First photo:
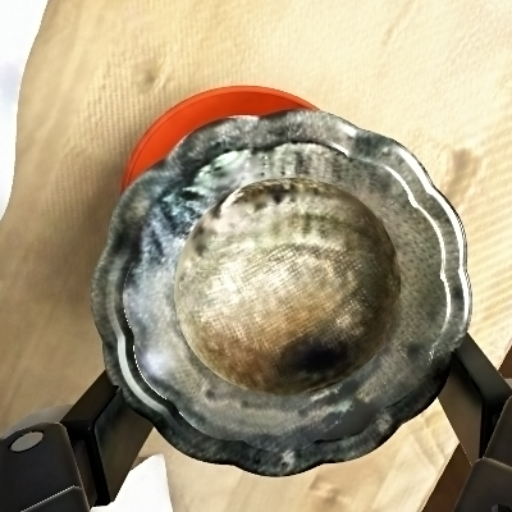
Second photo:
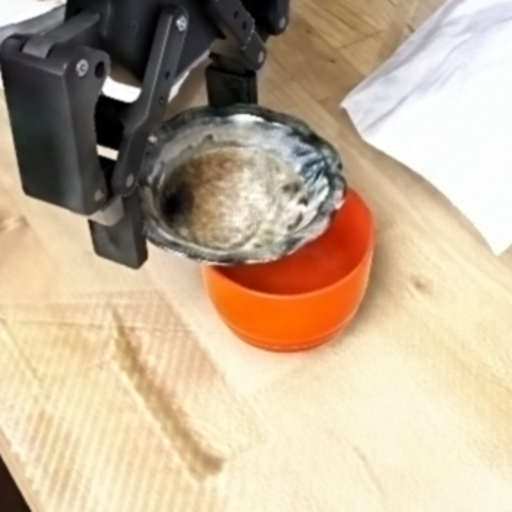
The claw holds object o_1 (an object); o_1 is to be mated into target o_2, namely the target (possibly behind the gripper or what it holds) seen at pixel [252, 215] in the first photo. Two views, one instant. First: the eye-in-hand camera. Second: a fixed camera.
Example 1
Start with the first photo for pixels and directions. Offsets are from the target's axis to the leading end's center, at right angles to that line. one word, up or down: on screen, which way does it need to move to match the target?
up
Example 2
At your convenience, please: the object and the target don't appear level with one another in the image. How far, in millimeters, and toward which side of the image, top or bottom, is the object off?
Toward the bottom, 18 mm
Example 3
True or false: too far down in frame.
True
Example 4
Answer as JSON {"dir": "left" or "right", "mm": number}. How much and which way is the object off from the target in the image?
{"dir": "right", "mm": 11}
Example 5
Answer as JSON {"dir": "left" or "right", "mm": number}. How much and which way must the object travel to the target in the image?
{"dir": "left", "mm": 11}
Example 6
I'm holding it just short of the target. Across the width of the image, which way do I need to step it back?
To the left.
